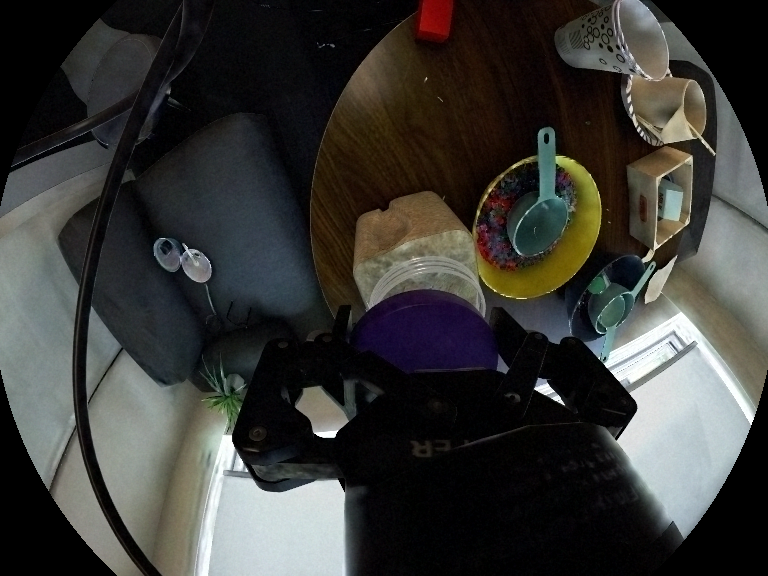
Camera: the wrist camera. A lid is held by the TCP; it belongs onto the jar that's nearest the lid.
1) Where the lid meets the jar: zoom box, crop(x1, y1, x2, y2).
crop(280, 190, 560, 470)
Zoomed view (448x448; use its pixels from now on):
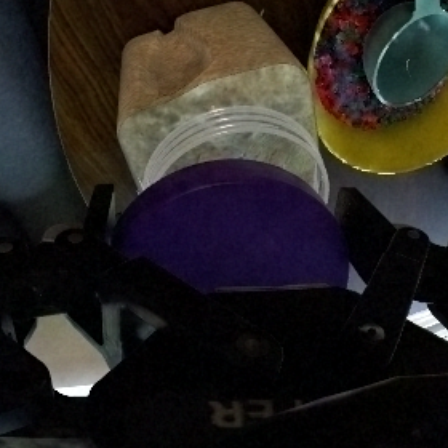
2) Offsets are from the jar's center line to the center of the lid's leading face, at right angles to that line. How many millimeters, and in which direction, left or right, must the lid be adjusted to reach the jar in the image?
13 mm, right
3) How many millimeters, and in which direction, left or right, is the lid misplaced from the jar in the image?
13 mm, left
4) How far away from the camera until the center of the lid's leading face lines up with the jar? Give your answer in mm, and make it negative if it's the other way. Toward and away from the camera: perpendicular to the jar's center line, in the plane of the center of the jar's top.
5
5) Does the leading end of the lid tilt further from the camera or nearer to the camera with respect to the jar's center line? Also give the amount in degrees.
further, 14°
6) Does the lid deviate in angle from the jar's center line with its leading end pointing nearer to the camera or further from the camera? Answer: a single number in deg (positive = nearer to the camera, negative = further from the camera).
-14
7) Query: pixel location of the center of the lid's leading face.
[225, 272]
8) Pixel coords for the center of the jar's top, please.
[241, 209]
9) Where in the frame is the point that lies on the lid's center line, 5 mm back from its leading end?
[227, 280]
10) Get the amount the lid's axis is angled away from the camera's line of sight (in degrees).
37°
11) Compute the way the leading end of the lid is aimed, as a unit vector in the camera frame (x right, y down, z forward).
[-0.03, -0.36, 0.93]
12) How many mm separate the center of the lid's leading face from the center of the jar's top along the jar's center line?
37 mm
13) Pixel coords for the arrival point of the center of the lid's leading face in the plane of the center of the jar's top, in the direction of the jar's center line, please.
[211, 209]
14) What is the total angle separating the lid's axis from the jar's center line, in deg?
14°
